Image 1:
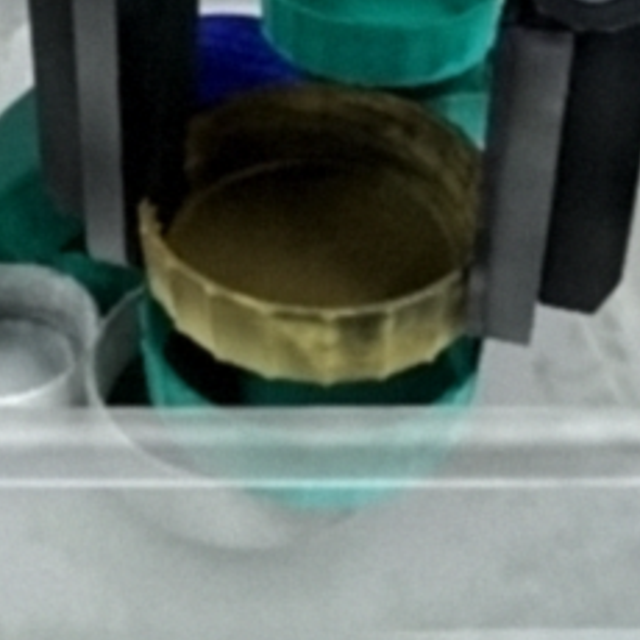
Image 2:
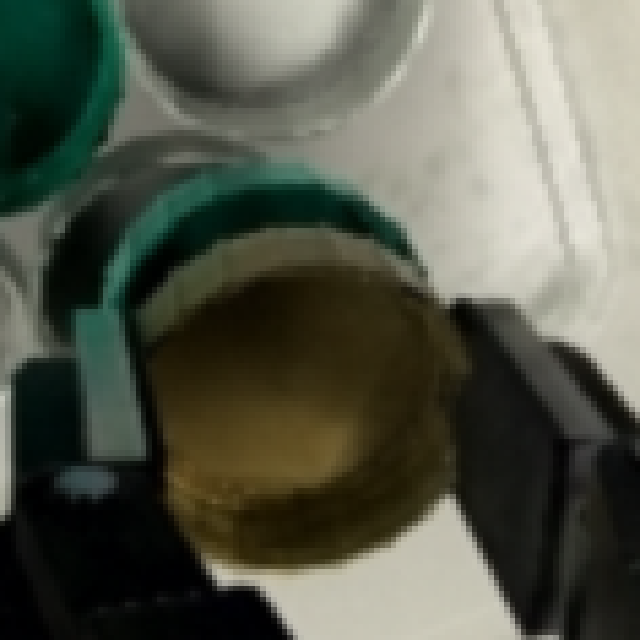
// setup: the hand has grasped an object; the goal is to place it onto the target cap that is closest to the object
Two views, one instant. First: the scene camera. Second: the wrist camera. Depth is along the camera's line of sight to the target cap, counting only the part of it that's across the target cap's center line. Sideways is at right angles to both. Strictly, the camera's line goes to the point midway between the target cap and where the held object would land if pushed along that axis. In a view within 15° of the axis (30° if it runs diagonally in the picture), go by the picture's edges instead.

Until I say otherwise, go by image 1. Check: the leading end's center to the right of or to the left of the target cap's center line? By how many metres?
0.0000 m
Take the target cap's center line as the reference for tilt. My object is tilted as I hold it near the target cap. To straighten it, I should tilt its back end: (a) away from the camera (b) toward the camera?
a
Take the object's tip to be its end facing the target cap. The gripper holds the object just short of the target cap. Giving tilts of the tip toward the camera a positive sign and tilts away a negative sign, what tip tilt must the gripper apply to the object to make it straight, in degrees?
+5°
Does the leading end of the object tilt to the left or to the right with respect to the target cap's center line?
Right
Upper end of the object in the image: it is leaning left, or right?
left
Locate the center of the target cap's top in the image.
(310, 309)
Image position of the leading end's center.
(313, 255)
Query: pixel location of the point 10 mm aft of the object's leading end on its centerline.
(314, 190)
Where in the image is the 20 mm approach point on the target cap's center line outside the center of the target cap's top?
(317, 173)
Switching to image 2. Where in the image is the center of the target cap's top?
(273, 345)
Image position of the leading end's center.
(285, 377)
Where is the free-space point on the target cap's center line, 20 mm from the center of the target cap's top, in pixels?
(304, 424)
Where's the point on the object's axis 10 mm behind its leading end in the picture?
(300, 424)
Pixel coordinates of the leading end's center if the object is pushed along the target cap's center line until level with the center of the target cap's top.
(273, 346)
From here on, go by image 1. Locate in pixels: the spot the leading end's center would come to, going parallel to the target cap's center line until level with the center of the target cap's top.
(310, 310)
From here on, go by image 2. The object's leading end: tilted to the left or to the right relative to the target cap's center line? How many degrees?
2° right
